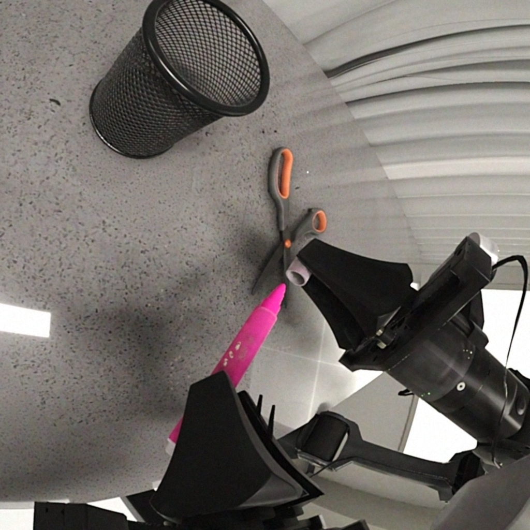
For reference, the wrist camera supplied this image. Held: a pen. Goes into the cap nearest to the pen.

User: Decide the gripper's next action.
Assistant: Tilt the pen's tail end 2 degrees left, pivoting on its leading end. Shift the pen 4.5 mm right and 4.0 mm closer to the camera. Then slide it straight in.
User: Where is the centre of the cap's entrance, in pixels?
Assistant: [296, 278]
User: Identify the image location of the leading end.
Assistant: [283, 284]
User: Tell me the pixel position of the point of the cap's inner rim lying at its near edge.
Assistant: [299, 273]
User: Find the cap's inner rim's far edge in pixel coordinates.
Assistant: [293, 282]
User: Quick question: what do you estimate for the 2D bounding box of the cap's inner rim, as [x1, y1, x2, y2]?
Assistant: [287, 271, 304, 284]
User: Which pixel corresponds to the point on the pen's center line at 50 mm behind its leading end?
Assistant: [245, 347]
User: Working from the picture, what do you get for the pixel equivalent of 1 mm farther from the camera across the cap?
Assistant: 0.9
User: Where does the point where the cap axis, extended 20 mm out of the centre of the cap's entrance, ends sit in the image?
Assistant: [281, 300]
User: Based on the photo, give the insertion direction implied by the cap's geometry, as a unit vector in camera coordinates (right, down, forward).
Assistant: [0.51, -0.67, 0.54]
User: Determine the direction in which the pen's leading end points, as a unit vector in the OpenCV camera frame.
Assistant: [0.47, -0.68, 0.57]
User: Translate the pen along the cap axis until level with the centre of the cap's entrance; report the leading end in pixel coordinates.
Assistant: [288, 277]
